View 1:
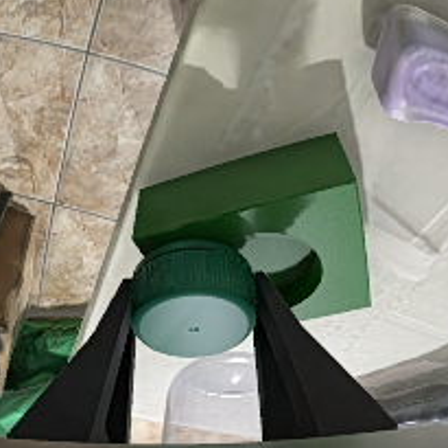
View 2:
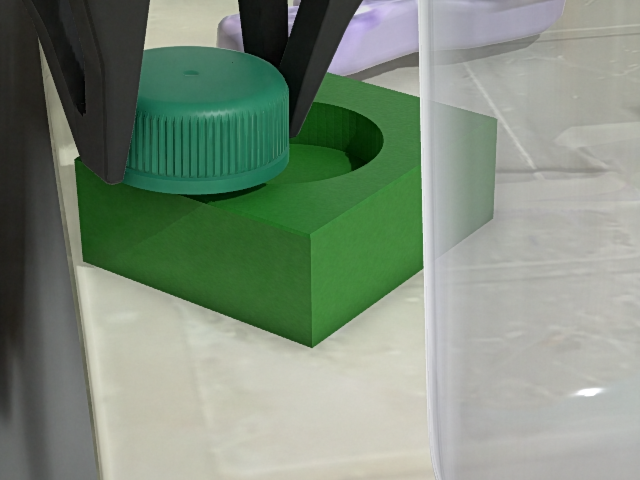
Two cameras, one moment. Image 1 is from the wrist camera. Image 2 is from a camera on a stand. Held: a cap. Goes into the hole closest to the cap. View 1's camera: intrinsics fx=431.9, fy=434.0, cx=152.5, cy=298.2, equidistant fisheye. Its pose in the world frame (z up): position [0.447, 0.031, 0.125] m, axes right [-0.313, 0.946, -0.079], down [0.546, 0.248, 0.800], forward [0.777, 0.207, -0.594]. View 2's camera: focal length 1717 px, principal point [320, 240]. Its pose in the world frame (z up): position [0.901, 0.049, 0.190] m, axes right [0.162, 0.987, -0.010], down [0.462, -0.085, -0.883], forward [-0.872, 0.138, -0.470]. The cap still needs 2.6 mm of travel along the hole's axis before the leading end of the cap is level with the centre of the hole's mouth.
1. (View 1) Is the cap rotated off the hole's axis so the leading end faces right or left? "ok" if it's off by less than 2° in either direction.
left
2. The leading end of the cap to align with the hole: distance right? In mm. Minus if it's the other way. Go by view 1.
23.9
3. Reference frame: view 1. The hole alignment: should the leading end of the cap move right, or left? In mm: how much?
right, 23.9 mm
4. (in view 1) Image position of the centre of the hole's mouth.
[260, 278]
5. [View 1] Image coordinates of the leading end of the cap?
[192, 283]
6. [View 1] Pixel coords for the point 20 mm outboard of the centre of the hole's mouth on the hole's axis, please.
[264, 325]
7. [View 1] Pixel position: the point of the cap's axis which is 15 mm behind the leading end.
[194, 318]
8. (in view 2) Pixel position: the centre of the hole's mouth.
[284, 140]
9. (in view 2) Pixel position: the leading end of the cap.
[191, 154]
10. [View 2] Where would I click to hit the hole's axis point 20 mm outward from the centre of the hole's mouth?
[282, 58]
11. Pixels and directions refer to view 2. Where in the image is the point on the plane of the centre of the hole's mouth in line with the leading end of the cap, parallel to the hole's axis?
[192, 165]
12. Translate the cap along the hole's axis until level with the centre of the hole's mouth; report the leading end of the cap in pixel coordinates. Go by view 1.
[193, 278]
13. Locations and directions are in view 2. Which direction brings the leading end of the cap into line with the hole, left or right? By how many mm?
right, 20.8 mm
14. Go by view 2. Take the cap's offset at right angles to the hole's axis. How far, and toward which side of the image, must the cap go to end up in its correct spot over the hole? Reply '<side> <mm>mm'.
right 20.8mm
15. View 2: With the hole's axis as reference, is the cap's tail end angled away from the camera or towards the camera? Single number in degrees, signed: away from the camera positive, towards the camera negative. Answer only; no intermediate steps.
2
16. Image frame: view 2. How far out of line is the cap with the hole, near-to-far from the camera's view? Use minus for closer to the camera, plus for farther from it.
-11.9 mm
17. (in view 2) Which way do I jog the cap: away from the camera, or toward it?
away
